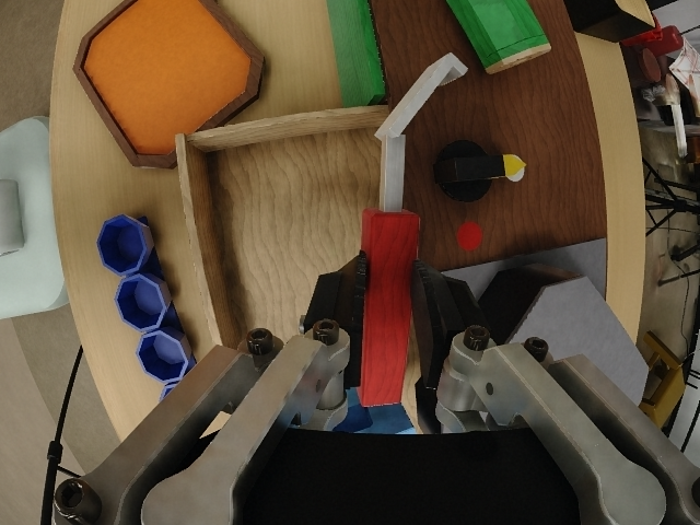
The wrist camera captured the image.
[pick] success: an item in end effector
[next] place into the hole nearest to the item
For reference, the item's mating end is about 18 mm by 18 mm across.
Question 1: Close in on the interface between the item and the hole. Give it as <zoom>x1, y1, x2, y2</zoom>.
<zoom>180, 210, 450, 480</zoom>
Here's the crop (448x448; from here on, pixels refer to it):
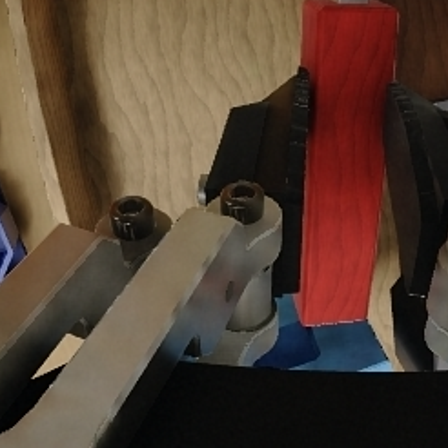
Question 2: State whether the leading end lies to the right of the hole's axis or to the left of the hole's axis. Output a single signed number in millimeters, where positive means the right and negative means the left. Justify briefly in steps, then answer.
Leading end at (327, 306), hole at (279, 348)
Gap along the axis ≈ 11.4 mm
Pushed straight in, it lands at (338, 337)
Its miss has a component of 58.9 px to the right
Scale that way ≈ 3.51 px/mm
Offset = 58.9 / 3.51 = 16.8 mm
So: 16.8
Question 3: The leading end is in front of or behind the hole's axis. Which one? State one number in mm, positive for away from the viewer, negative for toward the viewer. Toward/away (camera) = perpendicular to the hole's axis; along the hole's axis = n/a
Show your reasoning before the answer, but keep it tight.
Leading end at (327, 306), hole at (279, 348)
Gap along the axis ≈ 11.4 mm
Pushed straight in, it lands at (338, 337)
Its miss has a component of 9.4 px toward the viewer
Scale that way ≈ 2.04 px/mm
Offset = 9.4 / 2.04 = 4.6 mm
So: -4.6
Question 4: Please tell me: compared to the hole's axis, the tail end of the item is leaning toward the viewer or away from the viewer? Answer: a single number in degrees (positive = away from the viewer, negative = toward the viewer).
-8
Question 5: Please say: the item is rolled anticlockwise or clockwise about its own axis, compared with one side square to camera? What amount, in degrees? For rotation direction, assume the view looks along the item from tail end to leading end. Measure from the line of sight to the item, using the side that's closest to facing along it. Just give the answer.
16 degrees anticlockwise
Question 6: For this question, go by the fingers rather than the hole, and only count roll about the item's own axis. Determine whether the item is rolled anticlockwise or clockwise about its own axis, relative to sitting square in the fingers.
Anticlockwise
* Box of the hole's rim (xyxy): [242, 317, 322, 381]
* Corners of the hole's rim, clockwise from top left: (242, 339), (308, 317), (322, 357), (248, 381)
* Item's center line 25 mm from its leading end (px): (334, 229)
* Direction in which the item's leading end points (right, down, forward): [-0.03, 0.96, 0.27]
